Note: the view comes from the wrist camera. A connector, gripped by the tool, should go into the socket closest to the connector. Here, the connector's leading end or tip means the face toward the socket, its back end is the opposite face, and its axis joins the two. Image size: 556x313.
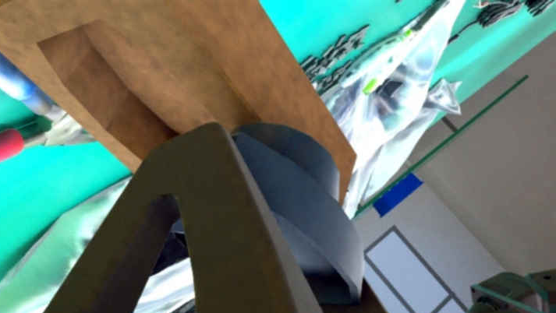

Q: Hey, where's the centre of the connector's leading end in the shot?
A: [282, 158]

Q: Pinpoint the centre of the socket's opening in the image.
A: [152, 121]

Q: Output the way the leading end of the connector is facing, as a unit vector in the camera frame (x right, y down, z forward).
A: [0.21, -0.83, 0.51]

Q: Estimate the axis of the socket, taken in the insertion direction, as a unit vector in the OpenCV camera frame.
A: [0.33, -0.79, 0.51]

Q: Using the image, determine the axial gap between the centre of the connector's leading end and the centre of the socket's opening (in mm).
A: 2 mm

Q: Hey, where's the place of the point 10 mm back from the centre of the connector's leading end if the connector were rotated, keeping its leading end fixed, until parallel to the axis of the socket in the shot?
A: [267, 196]

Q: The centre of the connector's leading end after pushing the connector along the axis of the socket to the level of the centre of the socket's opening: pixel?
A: [285, 149]

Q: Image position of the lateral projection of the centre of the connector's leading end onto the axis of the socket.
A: [148, 129]

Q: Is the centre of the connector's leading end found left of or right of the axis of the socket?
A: Right

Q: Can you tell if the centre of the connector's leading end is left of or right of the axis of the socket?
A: Right

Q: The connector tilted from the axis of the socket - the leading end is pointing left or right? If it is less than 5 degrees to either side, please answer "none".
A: Left

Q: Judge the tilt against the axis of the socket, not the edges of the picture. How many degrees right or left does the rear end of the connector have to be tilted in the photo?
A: 7° left.

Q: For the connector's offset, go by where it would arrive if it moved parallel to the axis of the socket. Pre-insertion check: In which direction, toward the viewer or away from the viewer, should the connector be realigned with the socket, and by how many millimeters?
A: Away from the viewer, 14 mm

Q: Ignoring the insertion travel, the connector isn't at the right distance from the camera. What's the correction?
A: Move it farther from the camera.
